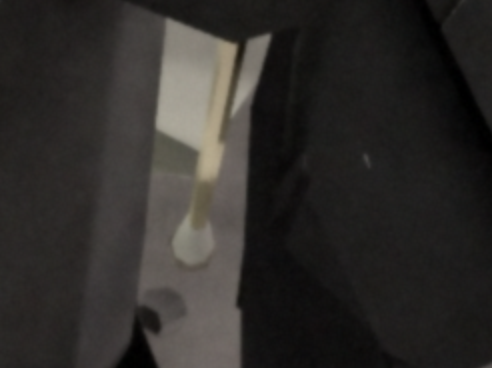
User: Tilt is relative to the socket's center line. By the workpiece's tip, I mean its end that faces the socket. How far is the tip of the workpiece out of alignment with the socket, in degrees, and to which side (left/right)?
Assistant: 5 degrees, right
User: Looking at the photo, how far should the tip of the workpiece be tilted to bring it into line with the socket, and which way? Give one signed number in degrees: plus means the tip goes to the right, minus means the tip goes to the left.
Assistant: -5°
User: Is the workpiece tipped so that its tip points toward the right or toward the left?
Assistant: Its tip points toward the right.
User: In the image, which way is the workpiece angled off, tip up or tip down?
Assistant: Tip down
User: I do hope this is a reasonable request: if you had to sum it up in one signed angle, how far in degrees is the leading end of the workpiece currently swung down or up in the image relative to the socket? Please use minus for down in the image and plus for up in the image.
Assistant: -10°
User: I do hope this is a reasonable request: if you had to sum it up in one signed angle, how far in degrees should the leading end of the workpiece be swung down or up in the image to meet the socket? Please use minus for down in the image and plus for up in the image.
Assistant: +10°
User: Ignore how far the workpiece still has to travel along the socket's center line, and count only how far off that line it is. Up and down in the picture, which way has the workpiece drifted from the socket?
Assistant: Up
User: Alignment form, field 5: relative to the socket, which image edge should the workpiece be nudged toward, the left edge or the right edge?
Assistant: Left edge
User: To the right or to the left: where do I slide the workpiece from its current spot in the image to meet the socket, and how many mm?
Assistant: To the left, 1 mm
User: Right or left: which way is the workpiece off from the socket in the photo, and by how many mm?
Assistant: Right, 1 mm
